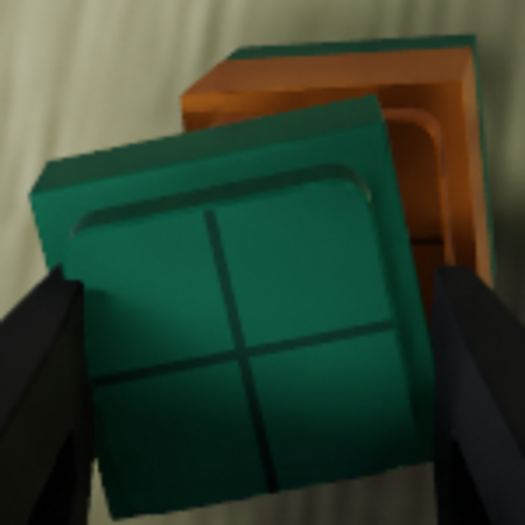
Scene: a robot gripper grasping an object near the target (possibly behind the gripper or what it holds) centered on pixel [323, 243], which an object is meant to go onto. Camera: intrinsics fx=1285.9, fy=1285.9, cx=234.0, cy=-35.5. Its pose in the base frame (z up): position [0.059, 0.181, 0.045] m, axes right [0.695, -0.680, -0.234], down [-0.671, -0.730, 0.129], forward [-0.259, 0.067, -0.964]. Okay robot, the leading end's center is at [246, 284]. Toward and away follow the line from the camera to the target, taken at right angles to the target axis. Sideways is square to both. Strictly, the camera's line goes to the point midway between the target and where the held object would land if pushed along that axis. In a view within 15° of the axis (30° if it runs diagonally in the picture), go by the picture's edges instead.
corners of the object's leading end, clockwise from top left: [45, 160], [376, 93], [442, 406], [122, 466]
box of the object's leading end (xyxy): [45, 93, 442, 466]
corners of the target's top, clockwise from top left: [190, 126], [438, 116], [459, 363], [215, 362]
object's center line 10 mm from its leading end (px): [243, 331]
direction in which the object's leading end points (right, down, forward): [0.03, -0.16, 0.99]
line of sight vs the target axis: 22 degrees
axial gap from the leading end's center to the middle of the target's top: 17.5 mm
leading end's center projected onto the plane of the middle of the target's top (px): [282, 225]
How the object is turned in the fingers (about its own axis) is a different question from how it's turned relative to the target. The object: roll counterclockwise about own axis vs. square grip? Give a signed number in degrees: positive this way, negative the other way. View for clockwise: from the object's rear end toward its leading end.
12
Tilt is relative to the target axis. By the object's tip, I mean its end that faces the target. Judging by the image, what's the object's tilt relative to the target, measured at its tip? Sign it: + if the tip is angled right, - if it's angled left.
-11°
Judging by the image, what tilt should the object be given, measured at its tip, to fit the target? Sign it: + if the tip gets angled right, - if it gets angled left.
11°
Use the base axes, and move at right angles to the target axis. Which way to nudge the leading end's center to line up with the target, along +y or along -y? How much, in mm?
4.3 mm -y
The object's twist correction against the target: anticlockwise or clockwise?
The twist correction is clockwise.
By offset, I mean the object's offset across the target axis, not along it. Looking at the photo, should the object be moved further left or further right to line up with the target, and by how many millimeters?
Further right, 4.7 mm
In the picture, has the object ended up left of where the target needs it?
Yes
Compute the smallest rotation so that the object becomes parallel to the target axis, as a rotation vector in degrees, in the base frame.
[-9, -7, 0]
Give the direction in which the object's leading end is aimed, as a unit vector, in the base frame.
[-0.13, 0.16, -0.98]
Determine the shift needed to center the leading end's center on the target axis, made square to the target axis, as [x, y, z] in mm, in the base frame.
[2.0, -4.3, 0.0]
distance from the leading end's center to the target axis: 4.7 mm
